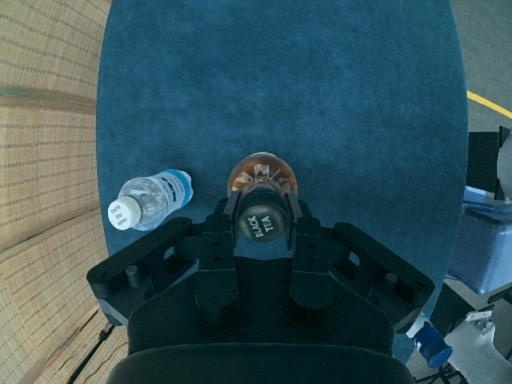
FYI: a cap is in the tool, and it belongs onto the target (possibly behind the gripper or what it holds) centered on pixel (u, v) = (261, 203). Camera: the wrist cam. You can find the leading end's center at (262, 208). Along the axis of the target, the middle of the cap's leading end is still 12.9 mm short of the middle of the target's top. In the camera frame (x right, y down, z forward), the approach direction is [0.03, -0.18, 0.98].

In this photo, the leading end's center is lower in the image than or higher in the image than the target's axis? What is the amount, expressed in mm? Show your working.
Leading end at (262, 208), target at (261, 203)
Gap along the axis ≈ 12.9 mm
Pushed straight on, it lands at (262, 204)
Its miss has a component of 0.3 px toward the bottom of the picture
Scale that way ≈ 1.41 px/mm
Offset = 0.3 / 1.41 = 0.2 mm
Final answer: lower, 0.2 mm
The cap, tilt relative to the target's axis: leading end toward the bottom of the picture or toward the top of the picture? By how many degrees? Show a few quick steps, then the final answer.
Leading end at (262, 208)
10 mm back along its center line: (262, 218)
If it were straight, that would be at (262, 213)
The difference has a component of 5.8 px toward the bottom of the picture
At about 1.61 px/mm, that's 5.8 / 1.61 = 3.6 mm
Its rear end leans asin(3.6 / 10) = 21° that way, so its leading end points toward the top of the picture
Final answer: up, 21°
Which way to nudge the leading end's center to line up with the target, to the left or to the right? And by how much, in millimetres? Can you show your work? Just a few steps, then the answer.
Leading end at (262, 208), target at (261, 203)
Gap along the axis ≈ 12.9 mm
Pushed straight on, it lands at (262, 204)
Its miss has a component of 0.9 px to the right
Scale that way ≈ 1.45 px/mm
Offset = 0.9 / 1.45 = 0.6 mm
Final answer: left, 0.6 mm
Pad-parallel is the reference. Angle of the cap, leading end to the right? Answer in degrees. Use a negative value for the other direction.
0
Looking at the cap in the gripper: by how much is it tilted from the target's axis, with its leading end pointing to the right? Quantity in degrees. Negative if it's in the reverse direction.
0
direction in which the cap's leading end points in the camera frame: [0.03, -0.53, 0.85]
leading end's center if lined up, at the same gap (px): (261, 208)
